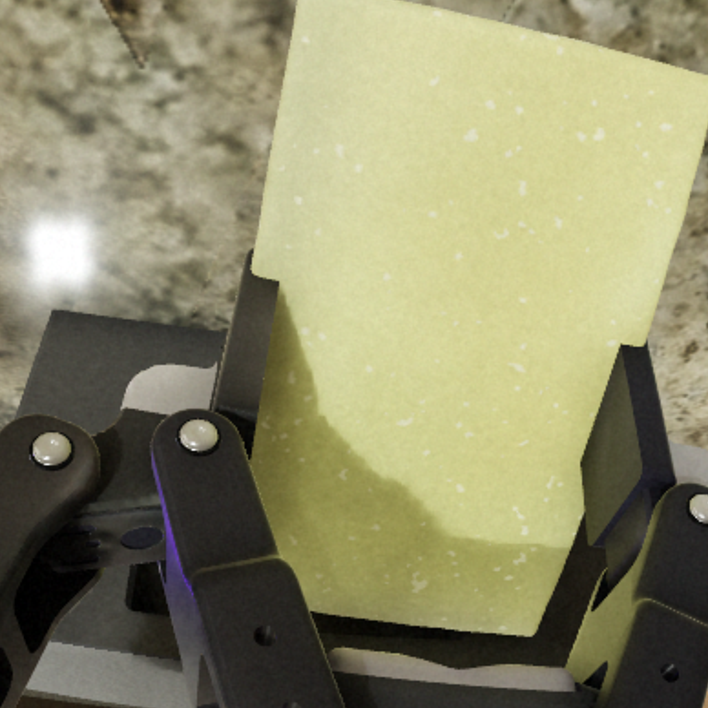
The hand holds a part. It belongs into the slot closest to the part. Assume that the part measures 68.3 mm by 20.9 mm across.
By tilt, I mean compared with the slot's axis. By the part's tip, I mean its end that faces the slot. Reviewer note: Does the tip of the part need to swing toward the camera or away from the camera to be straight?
The tip needs to swing 22° away from the camera.
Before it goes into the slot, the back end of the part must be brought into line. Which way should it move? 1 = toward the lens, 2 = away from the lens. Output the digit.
1
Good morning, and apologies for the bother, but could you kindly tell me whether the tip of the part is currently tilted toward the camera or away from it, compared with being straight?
Toward
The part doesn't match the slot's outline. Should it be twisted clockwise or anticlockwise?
anticlockwise
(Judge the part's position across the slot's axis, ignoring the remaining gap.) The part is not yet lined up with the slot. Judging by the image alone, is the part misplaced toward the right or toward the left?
Toward the right
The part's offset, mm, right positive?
15.1 mm
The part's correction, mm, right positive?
-15.1 mm
